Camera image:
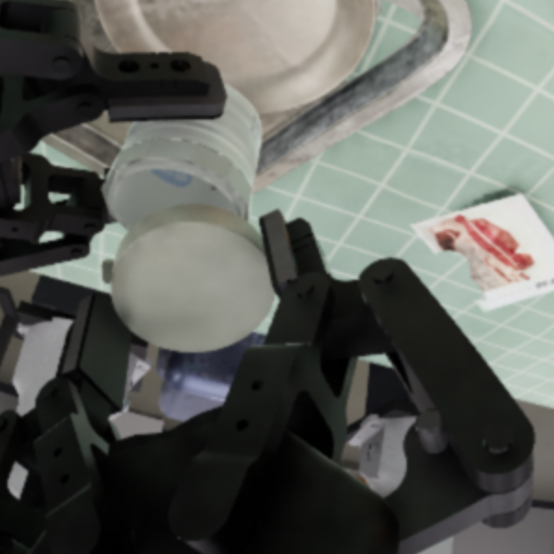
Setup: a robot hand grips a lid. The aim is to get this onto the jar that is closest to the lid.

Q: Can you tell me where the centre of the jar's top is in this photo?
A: x=173, y=213
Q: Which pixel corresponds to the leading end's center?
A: x=186, y=272
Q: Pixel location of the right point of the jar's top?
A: x=240, y=232
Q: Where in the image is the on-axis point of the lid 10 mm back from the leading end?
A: x=186, y=291
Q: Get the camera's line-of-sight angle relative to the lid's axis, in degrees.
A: 36 degrees
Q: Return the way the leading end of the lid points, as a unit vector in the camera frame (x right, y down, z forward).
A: [0.00, -0.61, 0.79]
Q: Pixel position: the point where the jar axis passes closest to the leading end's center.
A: x=163, y=247
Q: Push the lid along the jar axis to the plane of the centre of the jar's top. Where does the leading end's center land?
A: x=195, y=239
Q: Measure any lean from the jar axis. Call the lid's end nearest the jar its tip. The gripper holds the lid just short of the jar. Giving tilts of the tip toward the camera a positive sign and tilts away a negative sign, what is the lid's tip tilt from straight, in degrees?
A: -25°
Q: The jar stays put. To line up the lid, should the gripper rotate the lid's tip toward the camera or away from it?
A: Rotate the tip 25° toward the camera.
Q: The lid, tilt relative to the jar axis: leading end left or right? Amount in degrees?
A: left, 8 degrees
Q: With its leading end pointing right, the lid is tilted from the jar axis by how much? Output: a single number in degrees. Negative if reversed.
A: -8
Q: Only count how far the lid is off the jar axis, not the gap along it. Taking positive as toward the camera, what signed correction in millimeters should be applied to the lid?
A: +11 mm
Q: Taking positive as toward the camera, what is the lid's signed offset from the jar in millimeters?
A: -11 mm
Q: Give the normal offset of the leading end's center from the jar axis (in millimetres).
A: 15 mm
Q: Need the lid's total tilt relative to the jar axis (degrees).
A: 26 degrees
